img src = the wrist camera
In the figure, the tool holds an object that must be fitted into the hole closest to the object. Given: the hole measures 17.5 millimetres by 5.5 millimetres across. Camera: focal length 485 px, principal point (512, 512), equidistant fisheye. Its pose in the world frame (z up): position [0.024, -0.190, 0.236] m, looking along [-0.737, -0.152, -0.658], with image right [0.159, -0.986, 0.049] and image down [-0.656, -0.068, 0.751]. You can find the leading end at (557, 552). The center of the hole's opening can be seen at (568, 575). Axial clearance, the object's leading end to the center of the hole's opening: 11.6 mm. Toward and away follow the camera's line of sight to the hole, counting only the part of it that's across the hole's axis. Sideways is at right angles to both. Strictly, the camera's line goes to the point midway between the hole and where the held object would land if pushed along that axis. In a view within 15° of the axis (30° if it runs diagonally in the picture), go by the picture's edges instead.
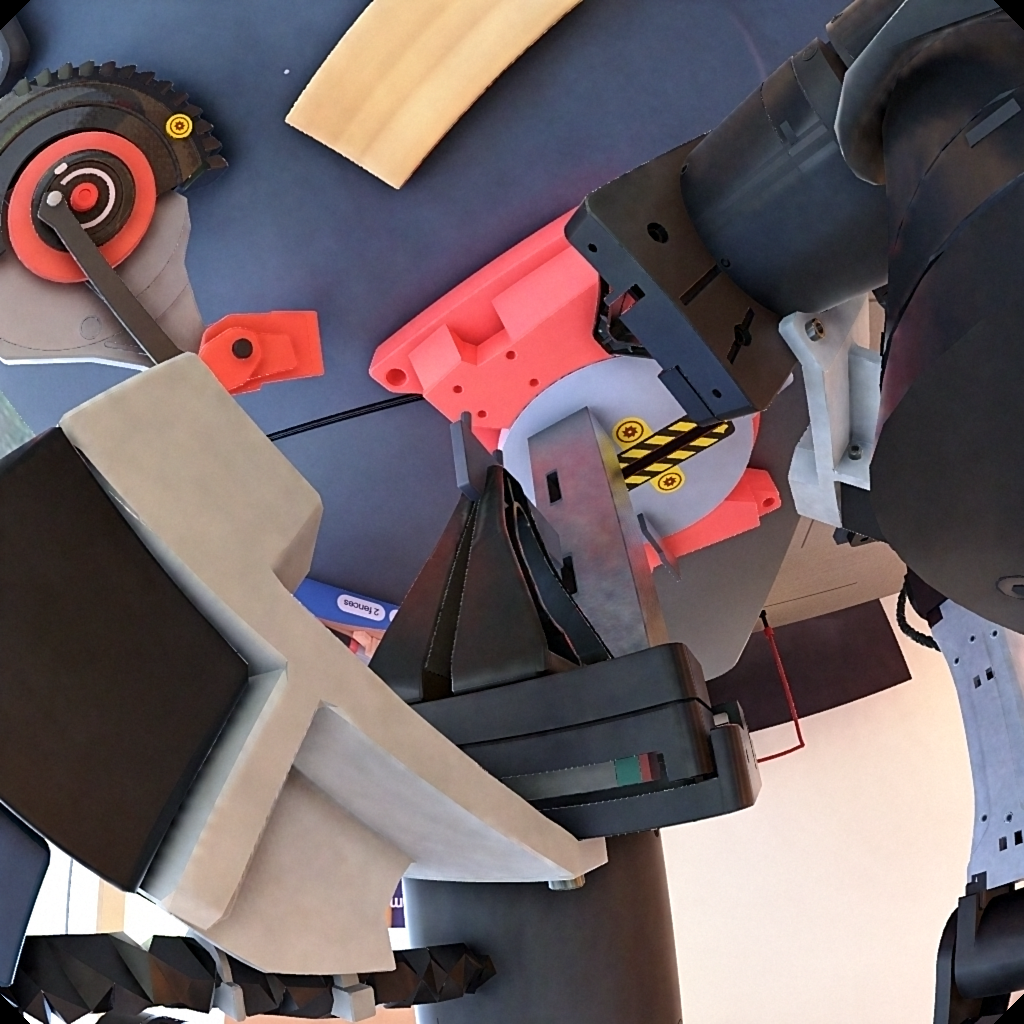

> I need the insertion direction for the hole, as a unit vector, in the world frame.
[-0.73, -0.69, 0.00]
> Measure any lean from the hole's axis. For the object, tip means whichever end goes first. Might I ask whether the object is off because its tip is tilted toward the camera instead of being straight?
No
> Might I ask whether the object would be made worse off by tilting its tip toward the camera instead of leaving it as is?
No
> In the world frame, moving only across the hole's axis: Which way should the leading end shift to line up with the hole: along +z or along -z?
+z
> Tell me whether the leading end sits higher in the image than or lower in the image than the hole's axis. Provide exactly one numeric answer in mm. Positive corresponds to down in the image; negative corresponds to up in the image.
-3.6
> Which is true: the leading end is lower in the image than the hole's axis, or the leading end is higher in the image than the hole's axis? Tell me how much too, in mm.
higher, 3.6 mm
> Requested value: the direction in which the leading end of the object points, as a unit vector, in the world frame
[-0.78, -0.63, -0.03]
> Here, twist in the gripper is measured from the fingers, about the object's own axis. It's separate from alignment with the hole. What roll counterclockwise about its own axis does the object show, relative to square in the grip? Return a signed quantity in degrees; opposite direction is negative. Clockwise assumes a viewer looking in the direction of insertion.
1
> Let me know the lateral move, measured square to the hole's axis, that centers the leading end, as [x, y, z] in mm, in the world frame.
[-1.5, 1.6, 3.3]
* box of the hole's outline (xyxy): [559, 554, 577, 597]
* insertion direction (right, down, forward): [0.56, 0.52, 0.64]
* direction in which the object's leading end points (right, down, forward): [0.49, 0.53, 0.69]
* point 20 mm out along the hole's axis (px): (541, 551)
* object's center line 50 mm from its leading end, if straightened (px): (474, 475)
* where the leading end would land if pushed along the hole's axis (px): (572, 566)
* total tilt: 5°
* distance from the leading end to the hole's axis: 4.0 mm
